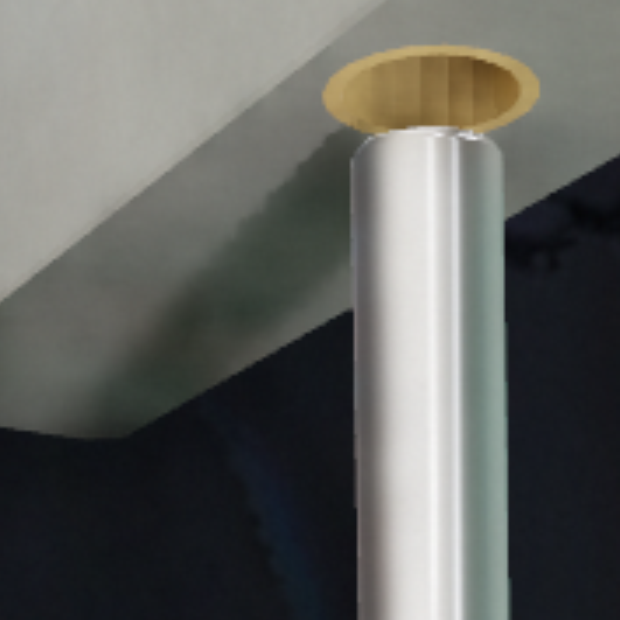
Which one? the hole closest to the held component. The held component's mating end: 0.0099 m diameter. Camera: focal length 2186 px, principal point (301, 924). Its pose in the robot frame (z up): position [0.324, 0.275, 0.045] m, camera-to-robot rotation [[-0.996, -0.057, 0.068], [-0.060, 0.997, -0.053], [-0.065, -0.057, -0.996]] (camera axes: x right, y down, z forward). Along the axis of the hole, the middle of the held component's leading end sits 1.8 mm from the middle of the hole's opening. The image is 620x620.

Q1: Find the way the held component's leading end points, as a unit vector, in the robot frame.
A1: [0.07, -0.99, 0.12]

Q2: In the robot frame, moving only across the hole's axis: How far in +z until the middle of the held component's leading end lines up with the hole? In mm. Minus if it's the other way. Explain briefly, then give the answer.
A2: Move right ≈ 0.3 mm, along [-1.00, -0.07, 0.00]
Move away from the camera ≈ -3.4 mm, along [0.00, 0.00, -1.00]
z: 0.3 × 0.0 + -3.4 × -1.0 = 3.4 mm
Answer: 3.4

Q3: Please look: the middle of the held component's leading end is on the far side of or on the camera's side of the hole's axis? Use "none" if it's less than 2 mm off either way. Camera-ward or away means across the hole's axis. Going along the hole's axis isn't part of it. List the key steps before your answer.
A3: Leading end at (426, 145), hole at (431, 94)
Gap along the axis ≈ 1.8 mm
Pushed straight in, it lands at (426, 117)
Its miss has a component of 22.7 px away from the camera
Scale that way ≈ 6.65 px/mm
Offset = 22.7 / 6.65 = 3.4 mm
Answer: far side

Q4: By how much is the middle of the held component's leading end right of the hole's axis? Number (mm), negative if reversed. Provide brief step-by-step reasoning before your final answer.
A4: Leading end at (426, 145), hole at (431, 94)
Gap along the axis ≈ 1.8 mm
Pushed straight in, it lands at (426, 117)
Its miss has a component of 5.2 px left
Scale that way ≈ 15.49 px/mm
Offset = 5.2 / 15.49 = 0.3 mm
Answer: -0.3

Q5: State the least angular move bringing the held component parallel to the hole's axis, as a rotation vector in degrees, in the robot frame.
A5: [7, 0, 0]

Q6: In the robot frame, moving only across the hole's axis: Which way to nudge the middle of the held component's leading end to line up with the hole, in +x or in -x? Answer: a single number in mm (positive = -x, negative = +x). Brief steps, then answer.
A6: Move right ≈ 0.3 mm, along [-1.00, -0.07, 0.00]
Move away from the camera ≈ -3.4 mm, along [0.00, 0.00, -1.00]
x: 0.3 × -1.0 + -3.4 × 0.0 = -0.3 mm
Answer: 0.3

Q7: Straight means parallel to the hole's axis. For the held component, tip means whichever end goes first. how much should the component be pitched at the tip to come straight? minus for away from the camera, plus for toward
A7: -7°

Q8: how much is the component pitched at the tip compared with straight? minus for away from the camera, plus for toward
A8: +7°
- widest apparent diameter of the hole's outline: 178 px
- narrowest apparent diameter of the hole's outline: 77 px
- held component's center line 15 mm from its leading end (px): (430, 377)
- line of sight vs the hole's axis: 66 deg
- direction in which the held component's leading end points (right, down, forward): [-0.02, -1.00, -0.06]
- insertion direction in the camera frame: [-0.01, -1.00, 0.06]
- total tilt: 7 deg
